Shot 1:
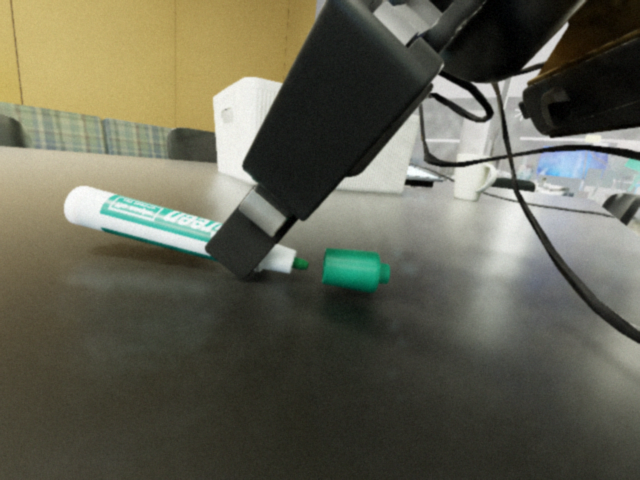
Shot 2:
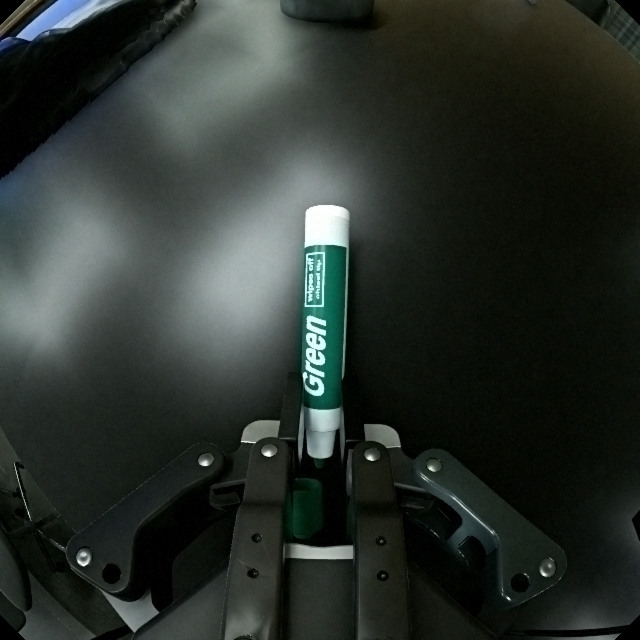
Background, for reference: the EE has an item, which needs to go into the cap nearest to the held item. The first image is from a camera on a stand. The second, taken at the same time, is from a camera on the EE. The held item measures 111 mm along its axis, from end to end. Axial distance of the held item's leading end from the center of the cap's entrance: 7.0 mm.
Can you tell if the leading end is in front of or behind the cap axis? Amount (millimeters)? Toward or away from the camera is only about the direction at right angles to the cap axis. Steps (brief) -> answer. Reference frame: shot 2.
Shot 2: leading end at (319, 467), cap at (303, 484)
Shot 1: leading end at (308, 266), cap at (324, 265)
Let g be the gap along the axis, d the offset away from shot 2's camera, and s the offset to the right in shot 2
s ≈ 7.6 mm
In shot 2 it looks 7.6 mm out along the axis: 0.91 g + 0.41 d - 0.01 s = 7.6
In shot 1 it looks 1.1 mm across the axis (down is positive): 0.96 d - 0.27 s = 1.1
Solving: g = 7.0 mm, d = 3.3 mm
So: 3.3 mm behind
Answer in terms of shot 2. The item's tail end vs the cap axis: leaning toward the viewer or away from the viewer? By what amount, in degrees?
8° toward
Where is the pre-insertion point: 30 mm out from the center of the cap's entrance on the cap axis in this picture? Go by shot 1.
(255, 258)
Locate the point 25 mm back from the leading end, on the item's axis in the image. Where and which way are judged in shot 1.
(256, 252)
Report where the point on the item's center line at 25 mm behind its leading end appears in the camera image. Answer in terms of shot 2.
(321, 416)
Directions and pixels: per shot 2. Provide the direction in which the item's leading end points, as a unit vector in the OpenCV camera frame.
[-0.03, 1.00, 0.01]
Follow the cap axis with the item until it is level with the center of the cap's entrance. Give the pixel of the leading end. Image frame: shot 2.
(320, 480)
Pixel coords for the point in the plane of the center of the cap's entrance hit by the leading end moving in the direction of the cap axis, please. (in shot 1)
(323, 267)
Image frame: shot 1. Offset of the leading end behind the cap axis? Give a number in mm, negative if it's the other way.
8.2
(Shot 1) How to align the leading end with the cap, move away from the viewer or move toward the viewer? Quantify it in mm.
8.2 mm toward
